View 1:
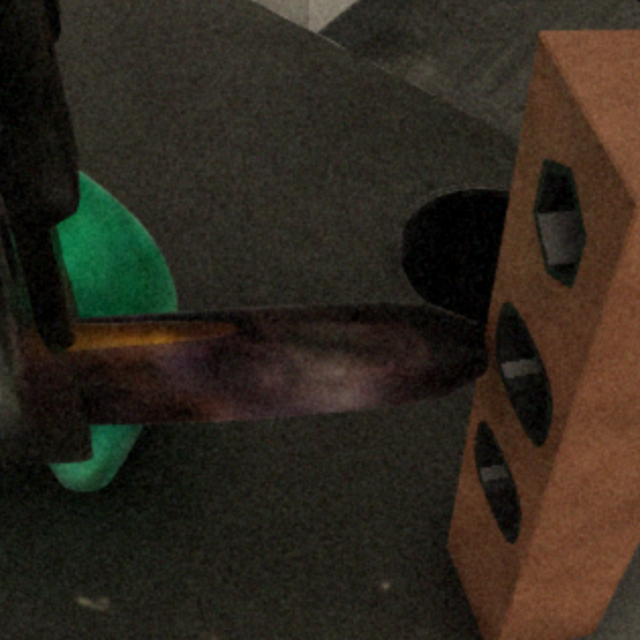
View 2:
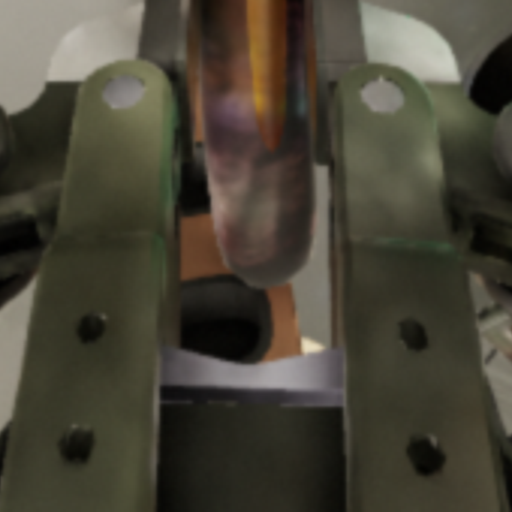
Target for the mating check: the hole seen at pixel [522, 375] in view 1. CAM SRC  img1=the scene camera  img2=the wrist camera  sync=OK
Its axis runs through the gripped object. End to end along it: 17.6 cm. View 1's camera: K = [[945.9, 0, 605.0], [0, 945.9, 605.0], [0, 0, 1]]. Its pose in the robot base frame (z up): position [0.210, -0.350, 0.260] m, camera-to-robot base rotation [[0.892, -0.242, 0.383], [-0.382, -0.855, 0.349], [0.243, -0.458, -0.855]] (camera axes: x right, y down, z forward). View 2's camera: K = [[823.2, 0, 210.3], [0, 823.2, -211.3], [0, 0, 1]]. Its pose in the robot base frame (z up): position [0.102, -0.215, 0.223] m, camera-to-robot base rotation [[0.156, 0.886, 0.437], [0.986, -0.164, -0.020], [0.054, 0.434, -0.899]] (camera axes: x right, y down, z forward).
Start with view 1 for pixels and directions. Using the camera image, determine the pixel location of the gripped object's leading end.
x=481, y=348

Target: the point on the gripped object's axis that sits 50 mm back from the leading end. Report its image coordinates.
x=228, y=358

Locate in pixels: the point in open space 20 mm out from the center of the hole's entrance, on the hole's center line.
x=425, y=390

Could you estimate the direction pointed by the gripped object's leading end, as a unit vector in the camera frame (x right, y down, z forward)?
[0.92, -0.14, 0.36]

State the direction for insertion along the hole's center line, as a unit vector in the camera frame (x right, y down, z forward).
[0.89, -0.24, 0.38]

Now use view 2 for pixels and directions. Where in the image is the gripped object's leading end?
x=268, y=270

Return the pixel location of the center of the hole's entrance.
x=205, y=325

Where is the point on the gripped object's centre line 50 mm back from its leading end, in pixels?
x=264, y=109

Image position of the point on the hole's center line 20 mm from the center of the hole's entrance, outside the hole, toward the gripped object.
x=189, y=266

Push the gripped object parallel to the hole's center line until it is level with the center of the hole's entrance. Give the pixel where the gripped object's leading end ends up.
x=269, y=277

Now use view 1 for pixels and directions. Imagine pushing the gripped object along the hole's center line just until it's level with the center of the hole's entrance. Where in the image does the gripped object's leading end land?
x=491, y=347

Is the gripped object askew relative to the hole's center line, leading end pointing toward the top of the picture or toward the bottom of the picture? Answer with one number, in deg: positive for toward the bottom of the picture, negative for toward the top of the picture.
5.8

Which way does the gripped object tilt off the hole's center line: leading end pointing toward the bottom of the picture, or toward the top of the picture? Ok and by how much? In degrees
Down, 5.8 degrees

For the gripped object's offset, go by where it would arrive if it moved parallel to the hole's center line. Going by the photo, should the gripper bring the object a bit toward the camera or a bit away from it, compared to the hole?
A bit toward the camera, 15.7 mm.

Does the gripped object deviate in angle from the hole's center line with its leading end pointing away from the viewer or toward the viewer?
Toward

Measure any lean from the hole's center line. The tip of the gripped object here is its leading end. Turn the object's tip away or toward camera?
away

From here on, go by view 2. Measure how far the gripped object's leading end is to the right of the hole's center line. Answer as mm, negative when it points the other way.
15.8

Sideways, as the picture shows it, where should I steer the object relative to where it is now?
Further left
